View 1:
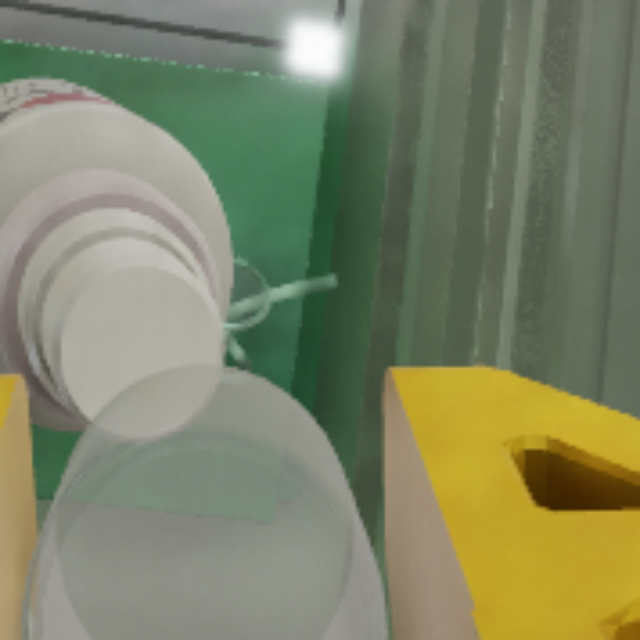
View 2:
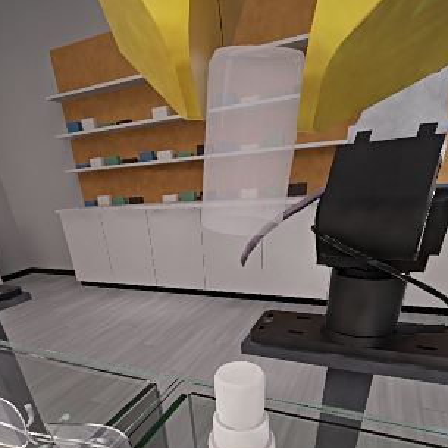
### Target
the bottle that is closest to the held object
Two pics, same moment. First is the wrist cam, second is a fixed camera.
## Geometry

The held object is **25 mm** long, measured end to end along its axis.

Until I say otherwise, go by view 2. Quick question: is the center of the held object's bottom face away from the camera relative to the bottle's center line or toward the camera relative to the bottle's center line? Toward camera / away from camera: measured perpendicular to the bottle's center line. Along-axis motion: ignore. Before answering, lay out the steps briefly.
Leading end at (241, 224), bottle at (239, 372)
Gap along the axis ≈ 33.4 mm
Pushed straight on, it lands at (241, 365)
Its miss has a component of 7.2 px away from the camera
Scale that way ≈ 2.01 px/mm
Offset = 7.2 / 2.01 = 3.6 mm
Final answer: Away

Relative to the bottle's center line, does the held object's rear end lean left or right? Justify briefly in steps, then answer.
Leading end at (241, 224)
20 mm back along its center line: (254, 96)
If it were straight, that would be at (240, 98)
The difference has a component of 14.2 px right
At about 5.96 px/mm, that's 14.2 / 5.96 = 2.4 mm
Its rear end leans asin(2.4 / 20) = 7° that way, so its leading end points left
Final answer: Right

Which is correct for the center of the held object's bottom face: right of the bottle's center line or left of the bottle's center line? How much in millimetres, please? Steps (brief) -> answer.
Leading end at (241, 224), bottle at (239, 372)
Gap along the axis ≈ 33.4 mm
Pushed straight on, it lands at (241, 365)
Its miss has a component of 2.4 px right
Scale that way ≈ 3.95 px/mm
Offset = 2.4 / 3.95 = 0.6 mm
Final answer: Right, 0.6 mm

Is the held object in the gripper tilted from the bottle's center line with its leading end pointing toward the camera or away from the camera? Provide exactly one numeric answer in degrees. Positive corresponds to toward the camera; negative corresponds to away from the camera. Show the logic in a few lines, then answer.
Leading end at (241, 224)
20 mm back along its center line: (254, 96)
If it were straight, that would be at (240, 98)
The difference has a component of 2.4 px toward the camera
At about 1.18 px/mm, that's 2.4 / 1.18 = 2.0 mm
Its rear end leans asin(2.0 / 20) = 6° that way, so its leading end points away from the camera
Final answer: -6
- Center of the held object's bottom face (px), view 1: (204, 527)
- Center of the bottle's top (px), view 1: (139, 350)
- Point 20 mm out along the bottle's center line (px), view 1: (172, 406)
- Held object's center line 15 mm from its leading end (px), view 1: (203, 582)
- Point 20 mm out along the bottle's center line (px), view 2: (238, 294)
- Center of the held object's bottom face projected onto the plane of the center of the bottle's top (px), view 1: (140, 406)
